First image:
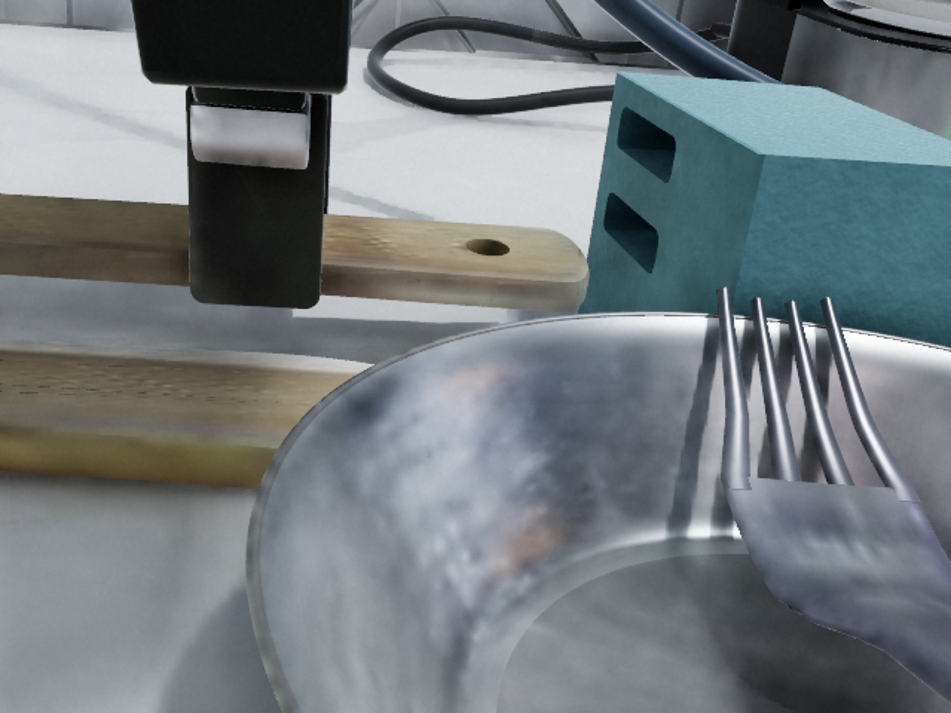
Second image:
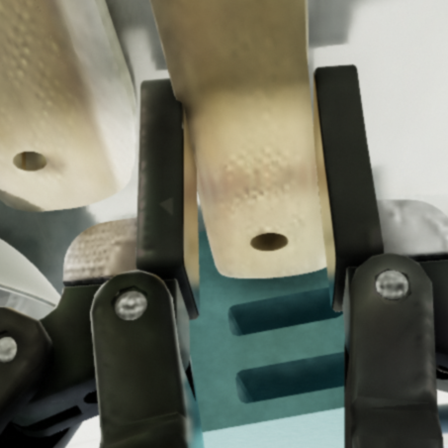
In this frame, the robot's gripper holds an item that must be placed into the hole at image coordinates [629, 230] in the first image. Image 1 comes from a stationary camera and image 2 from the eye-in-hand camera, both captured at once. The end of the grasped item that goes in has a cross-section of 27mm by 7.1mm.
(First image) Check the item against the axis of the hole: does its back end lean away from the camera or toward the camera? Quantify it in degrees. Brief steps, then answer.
If it were straight, the item would be seen about 71° from end-on
It's seen about 75° from end-on
Its back end leans 75 - 71 = 4° away from the camera, so its leading end points toward the camera
=> away, 4°
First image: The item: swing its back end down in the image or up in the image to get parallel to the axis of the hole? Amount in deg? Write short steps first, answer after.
Leading end at (584, 269)
50 mm back along its center line: (318, 254)
If it were straight, that would be at (320, 260)
The difference has a component of 6.1 px up in the image
At about 5.54 px/mm, that's 6.1 / 5.54 = 1.1 mm
Its back end leans asin(1.1 / 50) = 1° that way, so its leading end points down in the image
=> down, 1°
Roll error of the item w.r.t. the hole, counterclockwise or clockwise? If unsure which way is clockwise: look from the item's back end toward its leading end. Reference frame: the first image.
clockwise
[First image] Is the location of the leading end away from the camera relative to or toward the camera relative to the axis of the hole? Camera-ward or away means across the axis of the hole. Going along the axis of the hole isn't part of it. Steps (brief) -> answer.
The first image: leading end at (584, 269), hole at (629, 230)
The second image: leading end at (276, 267), hole at (285, 311)
Let g be the gap along the axis, d the offset away from the first image's camera, and s the offset downward in the first image
s ≈ 7.7 mm
In the first image it looks 8.1 mm out along the axis: 0.93 g + 0.37 d - 0.01 s = 8.1
In the second image it looks 1.5 mm across the axis (right is positive): 0.99 d - 0.13 s = 1.5
Solving: g = 7.8 mm, d = 2.5 mm
=> away
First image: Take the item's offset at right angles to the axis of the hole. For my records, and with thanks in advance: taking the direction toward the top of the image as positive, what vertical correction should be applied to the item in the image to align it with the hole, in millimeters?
+7.7 mm
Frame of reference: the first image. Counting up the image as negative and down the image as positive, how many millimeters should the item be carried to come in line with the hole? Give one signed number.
-7.7 mm
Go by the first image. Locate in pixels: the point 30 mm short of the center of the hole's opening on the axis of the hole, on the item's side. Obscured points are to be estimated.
(475, 223)
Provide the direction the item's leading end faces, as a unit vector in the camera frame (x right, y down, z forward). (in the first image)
[0.99, 0.04, 0.16]
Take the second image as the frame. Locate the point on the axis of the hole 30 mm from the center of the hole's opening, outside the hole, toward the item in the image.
(265, 255)
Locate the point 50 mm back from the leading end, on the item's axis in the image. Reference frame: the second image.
(257, 147)
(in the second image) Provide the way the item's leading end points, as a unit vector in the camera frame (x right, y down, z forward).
[0.09, 0.48, 0.87]
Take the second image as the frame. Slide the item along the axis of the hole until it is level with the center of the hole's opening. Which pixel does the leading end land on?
(281, 280)
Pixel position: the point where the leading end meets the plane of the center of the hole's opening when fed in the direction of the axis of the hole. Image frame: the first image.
(622, 271)
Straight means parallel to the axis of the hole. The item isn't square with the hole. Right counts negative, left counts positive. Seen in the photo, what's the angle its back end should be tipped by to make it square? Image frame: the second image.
5°
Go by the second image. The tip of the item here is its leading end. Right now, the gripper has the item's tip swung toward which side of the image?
Left
